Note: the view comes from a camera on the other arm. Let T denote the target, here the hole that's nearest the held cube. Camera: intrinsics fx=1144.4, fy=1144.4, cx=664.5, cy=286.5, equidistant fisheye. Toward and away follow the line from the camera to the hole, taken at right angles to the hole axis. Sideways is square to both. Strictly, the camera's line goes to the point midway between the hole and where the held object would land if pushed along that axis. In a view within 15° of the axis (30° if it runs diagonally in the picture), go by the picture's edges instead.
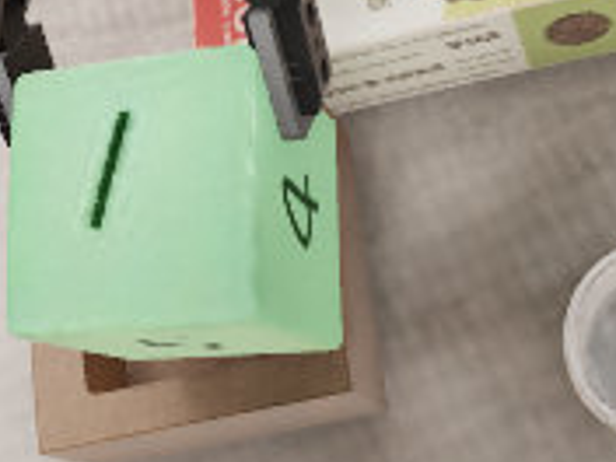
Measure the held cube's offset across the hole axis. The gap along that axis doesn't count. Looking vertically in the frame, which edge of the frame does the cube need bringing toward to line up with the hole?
The bottom edge

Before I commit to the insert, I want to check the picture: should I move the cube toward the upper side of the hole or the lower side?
Move it toward the lower side in the picture.

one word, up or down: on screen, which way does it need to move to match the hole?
down

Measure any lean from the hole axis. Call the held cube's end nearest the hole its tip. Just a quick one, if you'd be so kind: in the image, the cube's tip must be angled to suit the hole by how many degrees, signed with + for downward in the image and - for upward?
+5°

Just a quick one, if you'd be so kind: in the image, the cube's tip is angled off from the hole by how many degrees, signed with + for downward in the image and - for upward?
-5°

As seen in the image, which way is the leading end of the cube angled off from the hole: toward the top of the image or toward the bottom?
top

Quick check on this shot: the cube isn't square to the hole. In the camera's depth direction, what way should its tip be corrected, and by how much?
Toward the camera, 3°

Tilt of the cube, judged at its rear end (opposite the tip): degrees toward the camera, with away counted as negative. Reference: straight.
3°

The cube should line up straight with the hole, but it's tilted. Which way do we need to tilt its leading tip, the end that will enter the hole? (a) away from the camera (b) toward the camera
b

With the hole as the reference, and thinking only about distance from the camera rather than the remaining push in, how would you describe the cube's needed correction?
Further from the camera

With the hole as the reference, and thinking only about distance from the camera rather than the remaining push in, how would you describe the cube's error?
Closer to the camera than the target

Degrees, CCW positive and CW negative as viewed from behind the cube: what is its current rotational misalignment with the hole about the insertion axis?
-9°

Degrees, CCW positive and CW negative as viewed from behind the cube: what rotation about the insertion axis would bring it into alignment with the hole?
9°

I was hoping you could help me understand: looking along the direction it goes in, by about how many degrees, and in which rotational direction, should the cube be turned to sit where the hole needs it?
9° counterclockwise
